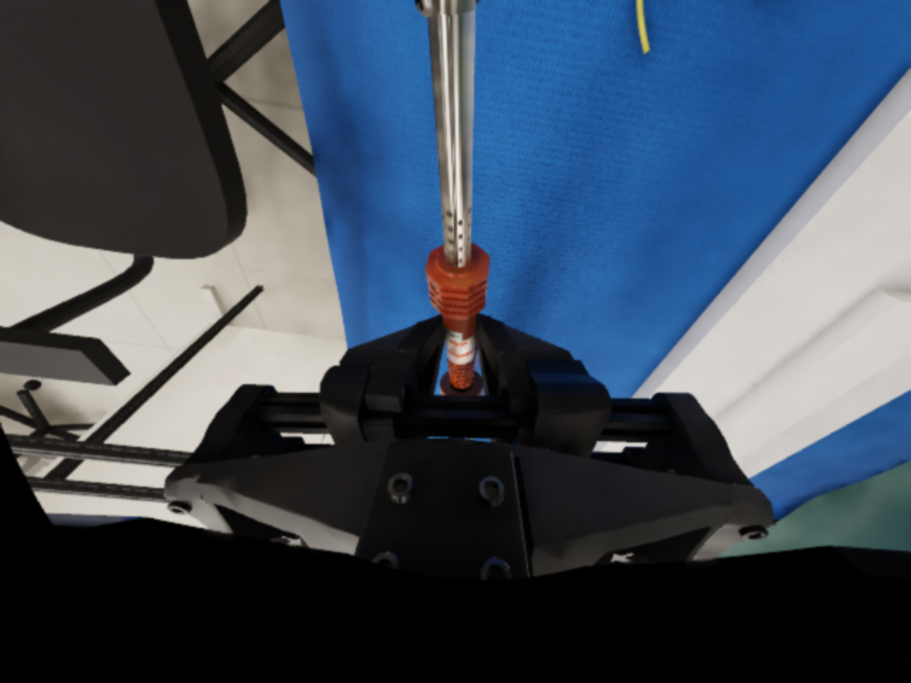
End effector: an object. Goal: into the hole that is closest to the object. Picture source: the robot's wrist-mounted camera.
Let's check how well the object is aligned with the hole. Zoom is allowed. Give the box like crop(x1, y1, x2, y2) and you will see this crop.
crop(390, 260, 540, 410)
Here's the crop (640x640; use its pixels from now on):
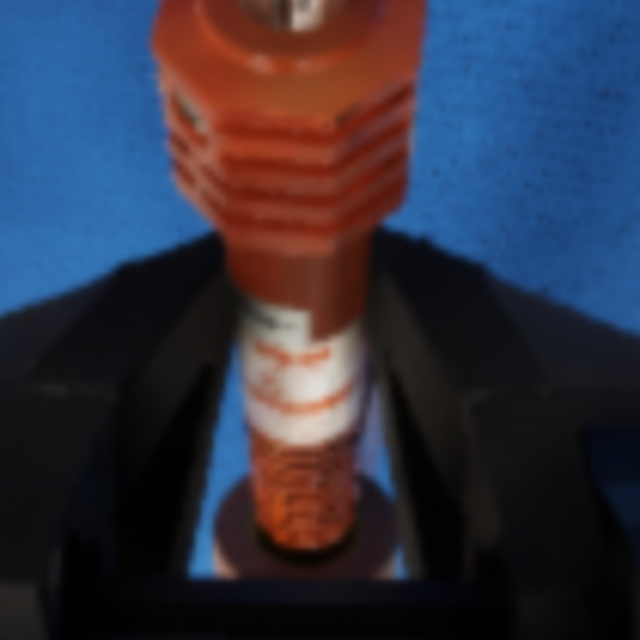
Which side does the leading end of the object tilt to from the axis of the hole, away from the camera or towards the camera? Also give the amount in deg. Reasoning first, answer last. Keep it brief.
Leading end at (306, 504)
50 mm back along its center line: (301, 349)
If it were straight, that would be at (304, 269)
The difference has a component of 67.7 px towards the camera
At about 4.55 px/mm, that's 67.7 / 4.55 = 14.9 mm
Its back end leans asin(14.9 / 50) = 17° that way, so its leading end points away from the camera
Answer: 17° away
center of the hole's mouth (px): (306, 523)
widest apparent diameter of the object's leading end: 100 px
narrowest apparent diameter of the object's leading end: 91 px
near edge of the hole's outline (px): (306, 566)
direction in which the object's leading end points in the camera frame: [0.03, 0.53, 0.85]
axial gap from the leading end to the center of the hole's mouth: 4.3 mm
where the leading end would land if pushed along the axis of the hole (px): (306, 521)
